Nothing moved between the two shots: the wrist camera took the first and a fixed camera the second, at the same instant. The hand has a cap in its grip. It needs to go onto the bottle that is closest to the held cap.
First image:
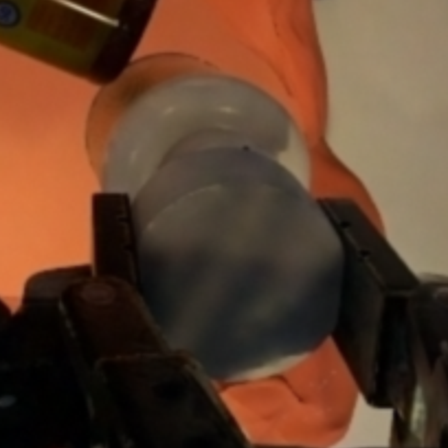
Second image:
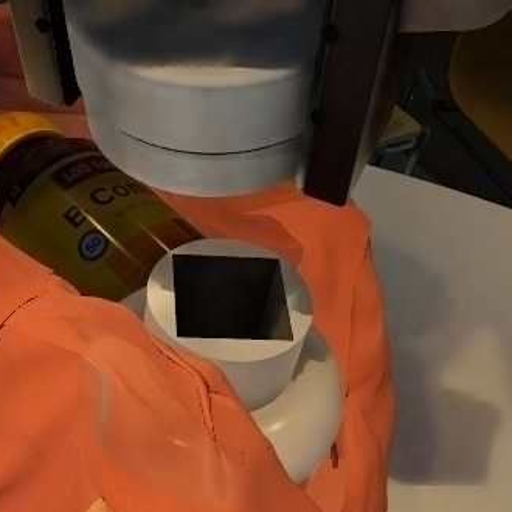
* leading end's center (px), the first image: (220, 237)
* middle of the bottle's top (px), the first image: (229, 204)
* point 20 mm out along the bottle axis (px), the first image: (251, 229)
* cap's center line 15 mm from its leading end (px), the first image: (233, 275)
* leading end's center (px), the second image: (212, 105)
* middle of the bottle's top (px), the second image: (230, 295)
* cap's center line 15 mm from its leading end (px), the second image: (213, 12)
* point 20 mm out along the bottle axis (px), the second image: (250, 211)
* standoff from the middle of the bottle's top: 34 mm
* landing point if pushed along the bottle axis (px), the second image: (188, 265)
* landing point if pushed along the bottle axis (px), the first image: (187, 193)
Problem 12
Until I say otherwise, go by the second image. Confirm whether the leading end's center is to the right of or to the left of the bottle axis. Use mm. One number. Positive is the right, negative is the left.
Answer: -9
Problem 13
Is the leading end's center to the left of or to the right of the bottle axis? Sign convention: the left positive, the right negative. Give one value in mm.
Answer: +9
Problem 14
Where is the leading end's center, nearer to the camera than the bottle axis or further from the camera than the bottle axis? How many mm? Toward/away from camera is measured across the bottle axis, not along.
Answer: further, 6 mm
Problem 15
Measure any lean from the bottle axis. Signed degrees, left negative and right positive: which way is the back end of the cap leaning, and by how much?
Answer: -6.4°
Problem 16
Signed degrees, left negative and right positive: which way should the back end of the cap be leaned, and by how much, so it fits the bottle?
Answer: +6.4°
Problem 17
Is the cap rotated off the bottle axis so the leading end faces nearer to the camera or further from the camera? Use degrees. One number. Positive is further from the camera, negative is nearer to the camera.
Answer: +7.5
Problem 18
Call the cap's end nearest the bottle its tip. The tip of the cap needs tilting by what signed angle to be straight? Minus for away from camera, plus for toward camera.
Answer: +7.5°
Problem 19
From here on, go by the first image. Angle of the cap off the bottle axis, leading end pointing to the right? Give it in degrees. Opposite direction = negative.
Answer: +3.9
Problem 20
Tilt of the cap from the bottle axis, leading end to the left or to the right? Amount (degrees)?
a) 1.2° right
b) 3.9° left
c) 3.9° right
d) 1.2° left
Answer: c
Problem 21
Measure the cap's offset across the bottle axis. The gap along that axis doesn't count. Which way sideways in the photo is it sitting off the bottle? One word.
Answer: left
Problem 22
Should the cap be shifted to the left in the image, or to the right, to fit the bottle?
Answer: It should be shifted to the right.
